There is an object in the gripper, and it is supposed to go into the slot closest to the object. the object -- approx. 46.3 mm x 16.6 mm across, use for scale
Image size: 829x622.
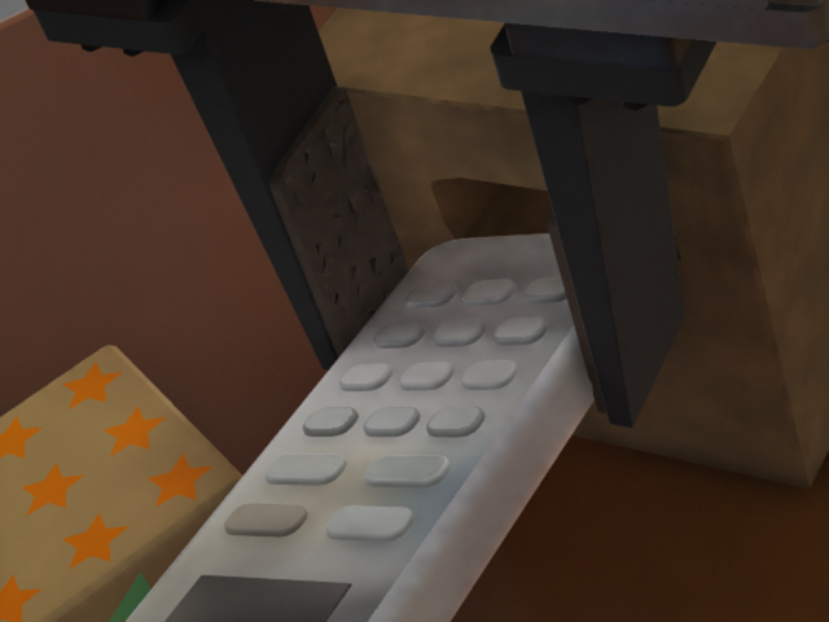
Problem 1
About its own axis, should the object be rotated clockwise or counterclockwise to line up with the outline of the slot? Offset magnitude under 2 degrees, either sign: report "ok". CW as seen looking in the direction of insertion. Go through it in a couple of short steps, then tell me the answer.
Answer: Across its leading end, its midline runs from [539, 230] to [561, 291]
Matched to the slot, that would run from [545, 230] to [556, 290]
So it's rolled about 9° counterclockwise
Answer: Clockwise
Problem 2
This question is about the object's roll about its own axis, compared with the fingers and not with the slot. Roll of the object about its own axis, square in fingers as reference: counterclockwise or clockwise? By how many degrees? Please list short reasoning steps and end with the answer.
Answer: Across its leading end, its midline runs from [539, 230] to [561, 291]
Square in the fingers, that would run from [546, 230] to [554, 290]
So it's rolled about 12° counterclockwise
Answer: 12 degrees counterclockwise
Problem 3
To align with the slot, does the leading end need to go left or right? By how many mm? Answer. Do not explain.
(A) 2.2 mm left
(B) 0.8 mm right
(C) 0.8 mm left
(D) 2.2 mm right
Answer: A
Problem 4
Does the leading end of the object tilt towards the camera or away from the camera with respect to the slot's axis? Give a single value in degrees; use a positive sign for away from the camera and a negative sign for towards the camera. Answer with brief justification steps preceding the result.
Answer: If it were straight, the object would be seen about 54° from end-on
It's seen about 42° from end-on
Its tail end leans 54 - 42 = 12° towards the camera, so its leading end points away from the camera
Answer: 12
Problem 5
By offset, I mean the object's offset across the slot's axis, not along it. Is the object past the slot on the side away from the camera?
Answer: Yes
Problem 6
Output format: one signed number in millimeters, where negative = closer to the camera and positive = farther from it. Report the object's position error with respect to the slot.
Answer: 3.6
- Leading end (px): [550, 260]
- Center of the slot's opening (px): [555, 231]
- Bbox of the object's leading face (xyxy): [449, 225, 652, 293]
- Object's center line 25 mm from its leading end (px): [493, 338]
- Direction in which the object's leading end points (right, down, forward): [0.44, -0.56, 0.70]
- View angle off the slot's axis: 53 degrees
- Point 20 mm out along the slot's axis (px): [504, 307]
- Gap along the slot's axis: 3.5 mm
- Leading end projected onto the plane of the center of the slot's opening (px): [559, 248]
